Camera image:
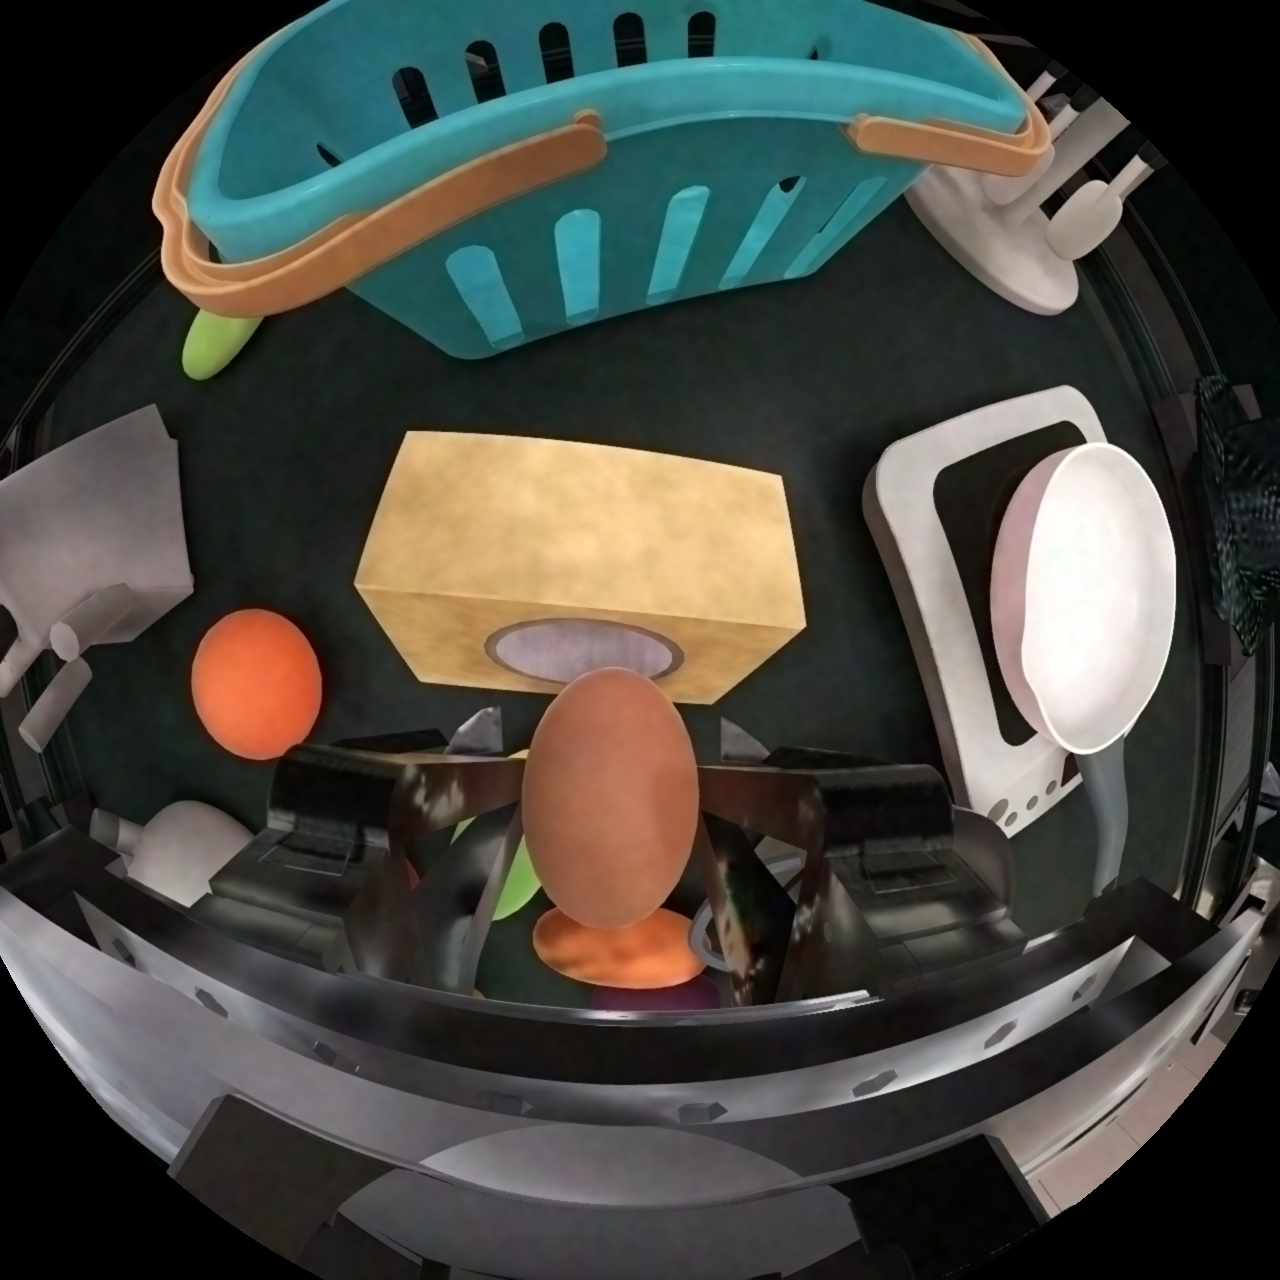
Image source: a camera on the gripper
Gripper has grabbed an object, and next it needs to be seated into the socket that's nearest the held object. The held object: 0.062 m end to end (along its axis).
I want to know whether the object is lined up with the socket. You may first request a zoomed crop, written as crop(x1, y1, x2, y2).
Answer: crop(440, 490, 960, 1010)
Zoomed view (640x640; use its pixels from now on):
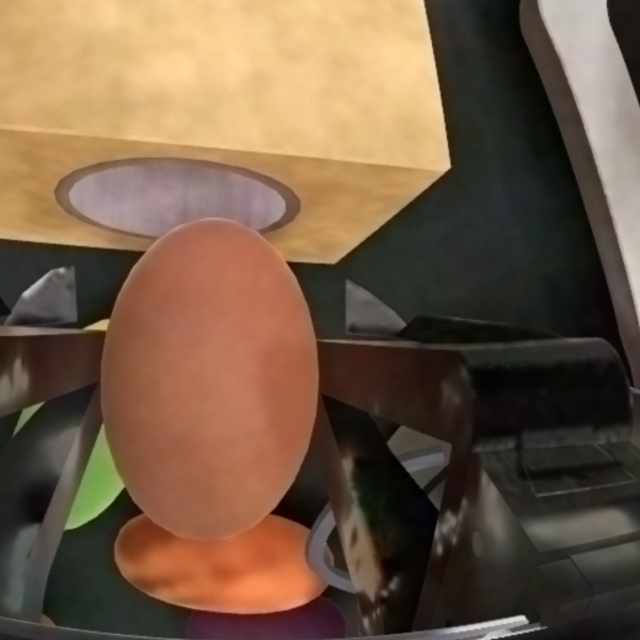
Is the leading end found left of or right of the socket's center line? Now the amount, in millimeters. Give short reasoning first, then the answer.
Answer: Leading end at (216, 222), socket at (177, 207)
Gap along the axis ≈ 2.8 mm
Pushed straight in, it lands at (216, 209)
Its miss has a component of 39.7 px right
Scale that way ≈ 4.93 px/mm
Offset = 39.7 / 4.93 = 8.1 mm
Answer: 8.1 mm right
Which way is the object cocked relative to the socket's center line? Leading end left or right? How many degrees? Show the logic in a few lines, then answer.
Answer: Leading end at (216, 222)
50 mm back along its center line: (207, 477)
If it were straight, that would be at (210, 477)
The difference has a component of 2.5 px left
At about 5.51 px/mm, that's 2.5 / 5.51 = 0.5 mm
Its rear end leans asin(0.5 / 50) = 1° that way, so its leading end points right
Answer: 1 degree right
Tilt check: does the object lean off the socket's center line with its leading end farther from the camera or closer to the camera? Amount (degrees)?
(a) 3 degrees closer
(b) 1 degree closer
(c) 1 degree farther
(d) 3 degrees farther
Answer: d
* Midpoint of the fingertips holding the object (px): (215, 376)
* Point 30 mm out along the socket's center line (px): (169, 355)
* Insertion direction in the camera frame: [0.01, -0.92, 0.39]
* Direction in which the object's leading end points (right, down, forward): [0.02, -0.90, 0.44]
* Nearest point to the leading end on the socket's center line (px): (176, 220)
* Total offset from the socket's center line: 8.1 mm
